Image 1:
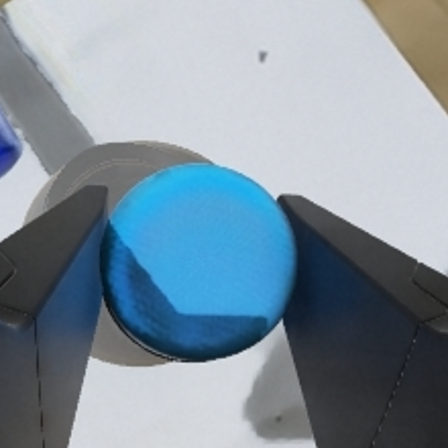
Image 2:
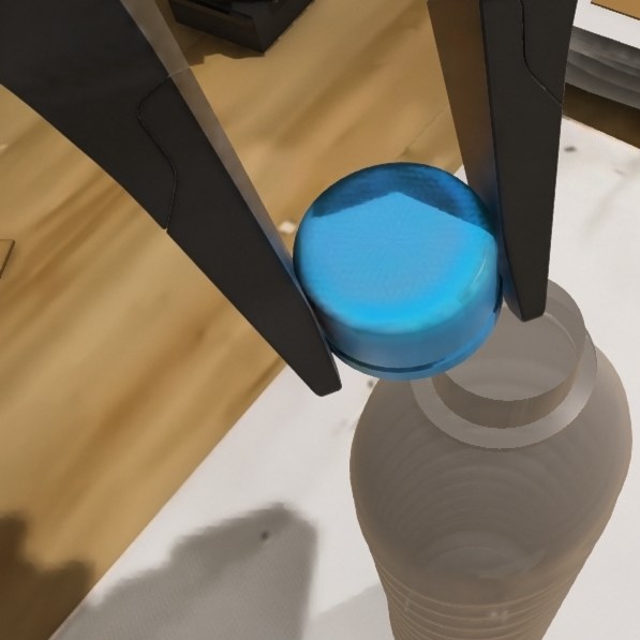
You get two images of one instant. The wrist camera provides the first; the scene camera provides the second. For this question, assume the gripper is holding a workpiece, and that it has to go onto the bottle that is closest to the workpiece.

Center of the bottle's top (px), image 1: (117, 208)
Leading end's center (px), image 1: (190, 272)
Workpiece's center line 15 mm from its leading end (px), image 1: (202, 259)
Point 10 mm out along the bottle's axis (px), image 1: (113, 198)
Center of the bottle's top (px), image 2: (508, 331)
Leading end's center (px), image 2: (407, 293)
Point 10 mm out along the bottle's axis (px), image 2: (509, 298)
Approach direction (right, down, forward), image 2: [-0.05, 0.52, 0.86]
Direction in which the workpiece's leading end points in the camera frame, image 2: [0.00, 0.44, 0.90]
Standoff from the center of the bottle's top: 3 mm
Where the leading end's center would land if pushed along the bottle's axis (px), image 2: (409, 303)
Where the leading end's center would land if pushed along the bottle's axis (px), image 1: (189, 274)

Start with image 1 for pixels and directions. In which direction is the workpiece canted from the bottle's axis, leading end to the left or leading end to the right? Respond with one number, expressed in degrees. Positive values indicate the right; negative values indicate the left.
-4

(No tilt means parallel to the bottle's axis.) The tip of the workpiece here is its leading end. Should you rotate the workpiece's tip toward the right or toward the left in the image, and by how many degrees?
Toward the right, 4°

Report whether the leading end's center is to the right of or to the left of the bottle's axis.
Right

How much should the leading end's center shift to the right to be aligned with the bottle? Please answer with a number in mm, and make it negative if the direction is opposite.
-13

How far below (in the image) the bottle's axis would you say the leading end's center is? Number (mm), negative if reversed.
+12

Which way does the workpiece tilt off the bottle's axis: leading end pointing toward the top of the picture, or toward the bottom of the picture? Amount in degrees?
Down, 3°

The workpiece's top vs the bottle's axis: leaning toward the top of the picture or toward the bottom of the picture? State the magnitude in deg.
Up, 3°
